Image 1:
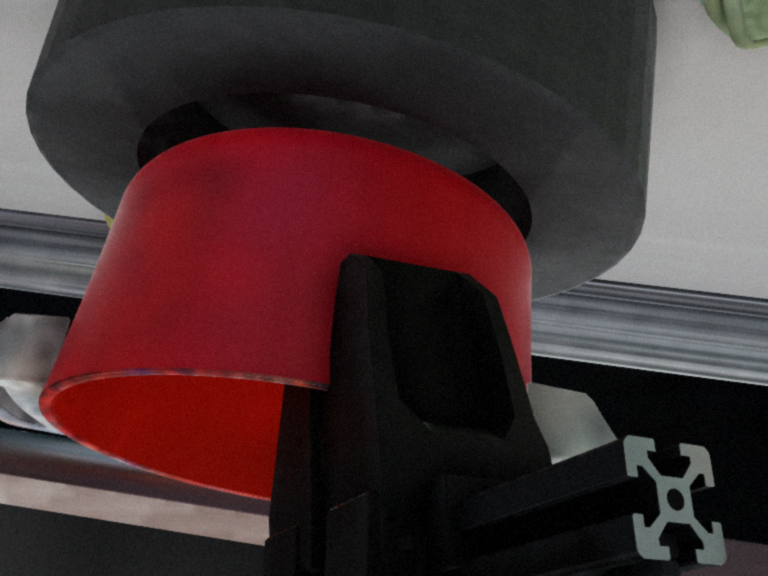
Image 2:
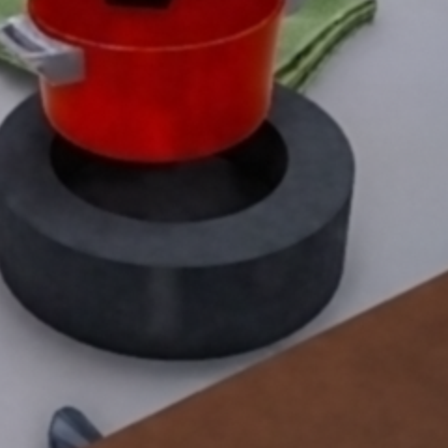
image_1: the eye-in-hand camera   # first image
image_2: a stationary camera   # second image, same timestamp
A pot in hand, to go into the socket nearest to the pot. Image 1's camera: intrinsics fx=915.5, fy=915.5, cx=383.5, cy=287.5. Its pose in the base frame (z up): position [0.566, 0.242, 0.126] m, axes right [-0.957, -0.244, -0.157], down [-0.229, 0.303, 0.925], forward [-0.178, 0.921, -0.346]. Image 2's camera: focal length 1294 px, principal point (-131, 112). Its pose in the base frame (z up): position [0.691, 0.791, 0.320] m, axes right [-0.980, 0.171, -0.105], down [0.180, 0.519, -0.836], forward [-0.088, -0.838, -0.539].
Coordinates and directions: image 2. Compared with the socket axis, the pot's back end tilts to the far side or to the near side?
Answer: Far side
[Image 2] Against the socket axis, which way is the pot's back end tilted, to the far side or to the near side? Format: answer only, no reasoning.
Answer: Far side
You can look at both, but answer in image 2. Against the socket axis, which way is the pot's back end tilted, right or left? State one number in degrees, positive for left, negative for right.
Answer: 1
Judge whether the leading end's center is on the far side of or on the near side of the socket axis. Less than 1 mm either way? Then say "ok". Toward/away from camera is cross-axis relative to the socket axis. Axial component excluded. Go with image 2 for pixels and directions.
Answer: Far side
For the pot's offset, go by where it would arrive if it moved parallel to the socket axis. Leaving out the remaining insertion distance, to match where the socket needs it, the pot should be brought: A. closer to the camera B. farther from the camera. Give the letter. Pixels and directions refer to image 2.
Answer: A
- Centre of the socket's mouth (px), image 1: (334, 203)
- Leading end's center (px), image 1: (330, 230)
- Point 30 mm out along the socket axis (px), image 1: (308, 334)
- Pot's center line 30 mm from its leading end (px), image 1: (305, 370)
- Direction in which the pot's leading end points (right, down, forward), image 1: [0.13, -0.90, 0.41]
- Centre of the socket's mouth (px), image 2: (166, 151)
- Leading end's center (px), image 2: (154, 111)
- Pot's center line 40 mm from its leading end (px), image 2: (153, 12)
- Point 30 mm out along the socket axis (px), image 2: (168, 81)
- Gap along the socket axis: 10.9 mm
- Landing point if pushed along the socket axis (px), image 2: (154, 136)
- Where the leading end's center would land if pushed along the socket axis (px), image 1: (340, 182)
